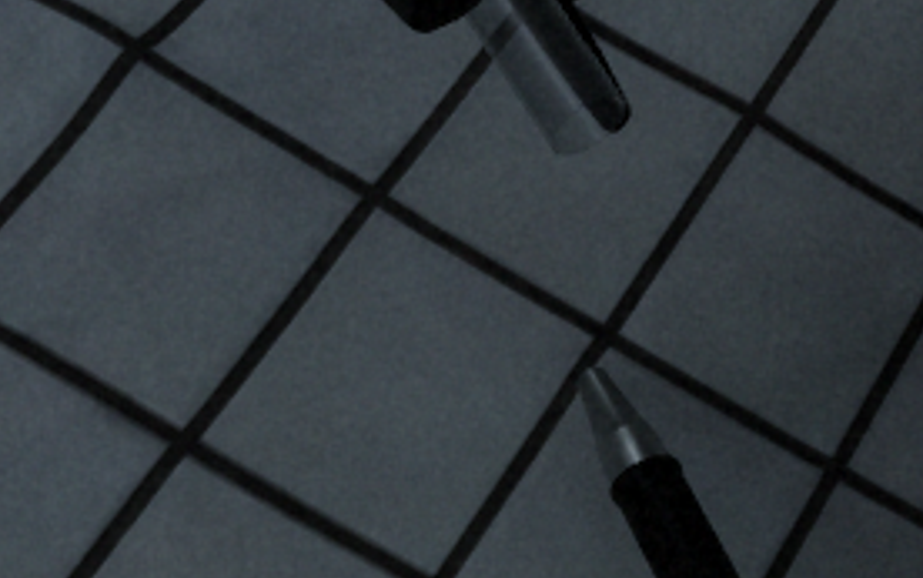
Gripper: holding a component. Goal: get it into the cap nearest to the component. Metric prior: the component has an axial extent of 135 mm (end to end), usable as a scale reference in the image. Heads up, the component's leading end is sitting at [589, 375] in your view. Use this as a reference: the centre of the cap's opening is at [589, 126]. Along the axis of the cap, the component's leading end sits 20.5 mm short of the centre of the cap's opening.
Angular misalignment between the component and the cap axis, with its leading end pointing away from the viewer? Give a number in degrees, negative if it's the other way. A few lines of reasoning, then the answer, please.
If it were straight, the component would be seen about 70° from end-on
It's seen about 57° from end-on
Its rear end leans 70 - 57 = 13° toward the viewer, so its leading end points away from the viewer
=> 13
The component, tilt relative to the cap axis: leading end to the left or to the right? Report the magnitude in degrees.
right, 4°
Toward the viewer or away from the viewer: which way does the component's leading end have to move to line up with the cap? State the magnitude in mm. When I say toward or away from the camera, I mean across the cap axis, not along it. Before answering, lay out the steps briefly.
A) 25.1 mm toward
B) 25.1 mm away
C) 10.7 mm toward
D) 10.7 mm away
Leading end at [589, 375], cap at [589, 126]
Gap along the axis ≈ 20.5 mm
Pushed straight in, it lands at [499, 236]
Its miss has a component of 41.8 px away from the viewer
Scale that way ≈ 3.89 px/mm
Offset = 41.8 / 3.89 = 10.7 mm
=> C
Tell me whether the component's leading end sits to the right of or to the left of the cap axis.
left
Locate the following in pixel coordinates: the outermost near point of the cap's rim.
[579, 109]
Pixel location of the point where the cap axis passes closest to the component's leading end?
[686, 270]
